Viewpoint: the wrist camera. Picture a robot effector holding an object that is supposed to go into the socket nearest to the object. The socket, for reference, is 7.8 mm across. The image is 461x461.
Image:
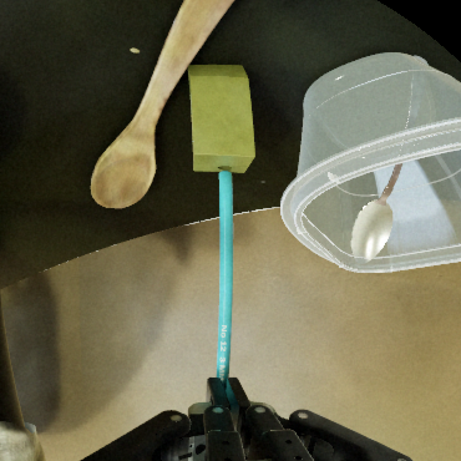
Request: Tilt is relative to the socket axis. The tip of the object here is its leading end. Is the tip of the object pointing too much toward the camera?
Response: No

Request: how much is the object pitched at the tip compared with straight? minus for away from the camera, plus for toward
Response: -9.0°
